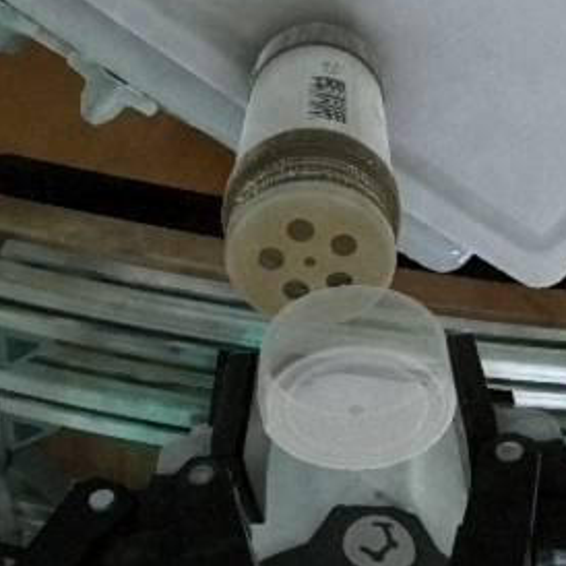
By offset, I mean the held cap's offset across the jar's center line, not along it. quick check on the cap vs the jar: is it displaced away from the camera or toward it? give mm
away from the camera, 22 mm
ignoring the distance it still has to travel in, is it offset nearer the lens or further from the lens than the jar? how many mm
further from the lens, 22 mm
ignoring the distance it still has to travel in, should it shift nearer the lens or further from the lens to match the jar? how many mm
nearer the lens, 22 mm
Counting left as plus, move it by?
10 mm
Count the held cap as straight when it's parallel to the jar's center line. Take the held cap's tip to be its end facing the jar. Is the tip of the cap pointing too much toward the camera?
Yes
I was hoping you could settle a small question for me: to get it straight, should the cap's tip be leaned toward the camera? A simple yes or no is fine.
No
